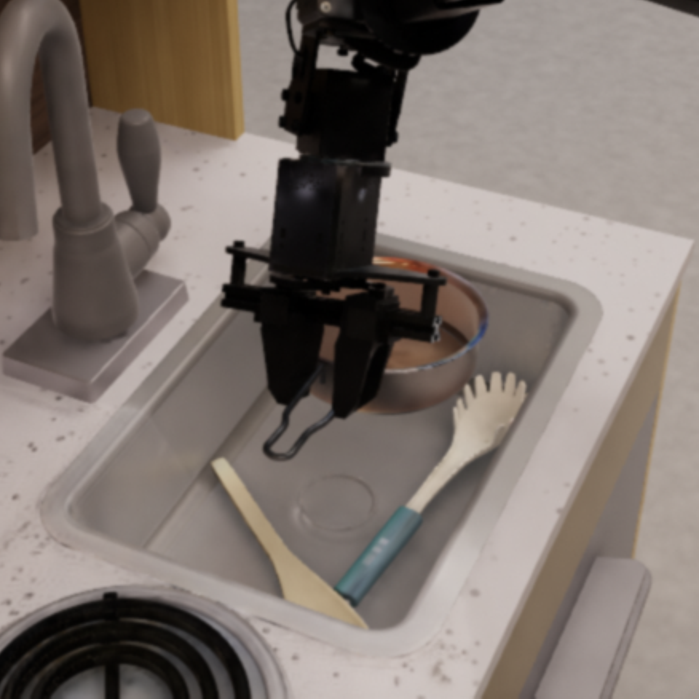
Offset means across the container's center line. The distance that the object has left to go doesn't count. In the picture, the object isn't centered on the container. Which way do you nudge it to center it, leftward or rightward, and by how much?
Leftward, 19.5 mm
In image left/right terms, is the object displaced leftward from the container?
No
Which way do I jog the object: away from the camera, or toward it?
toward
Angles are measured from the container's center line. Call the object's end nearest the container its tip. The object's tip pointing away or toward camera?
toward
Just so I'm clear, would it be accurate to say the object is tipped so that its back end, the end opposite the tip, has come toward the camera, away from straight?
No
